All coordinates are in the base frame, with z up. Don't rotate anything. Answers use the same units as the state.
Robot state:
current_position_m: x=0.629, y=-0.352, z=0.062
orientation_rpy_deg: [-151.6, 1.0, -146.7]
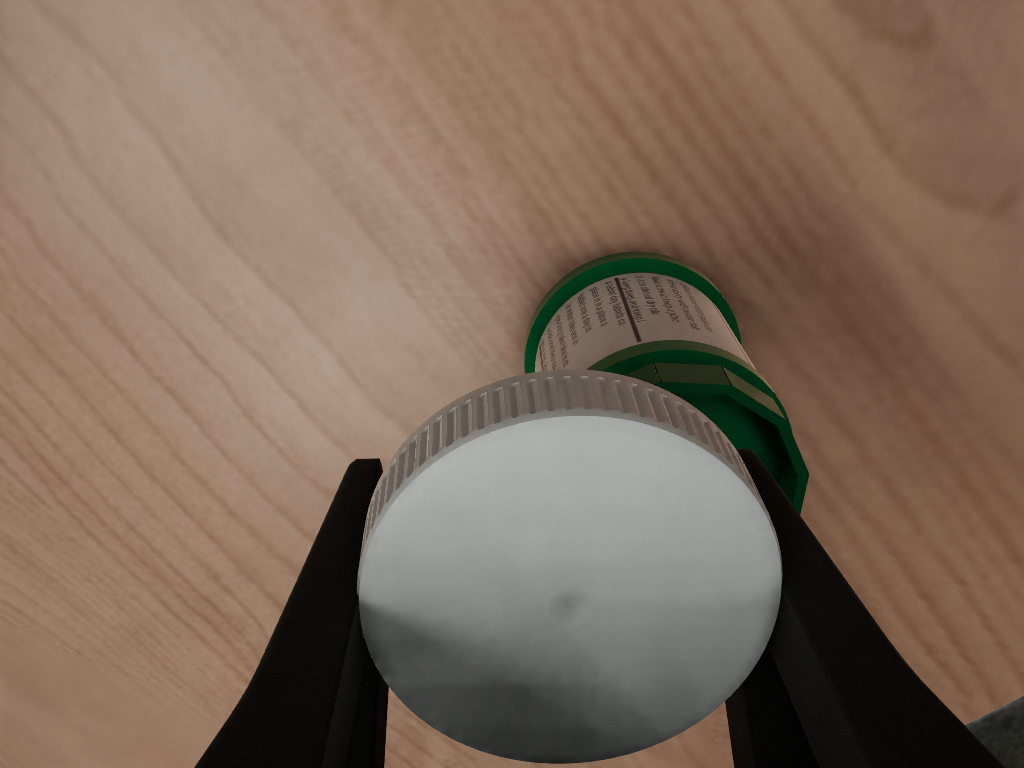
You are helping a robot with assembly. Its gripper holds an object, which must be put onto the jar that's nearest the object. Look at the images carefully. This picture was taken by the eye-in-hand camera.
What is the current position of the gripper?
x=0.629, y=-0.352, z=0.062
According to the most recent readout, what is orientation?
[-151.6, 1.0, -146.7]
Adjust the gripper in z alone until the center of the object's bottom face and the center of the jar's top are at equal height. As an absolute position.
x=0.629, y=-0.352, z=0.034
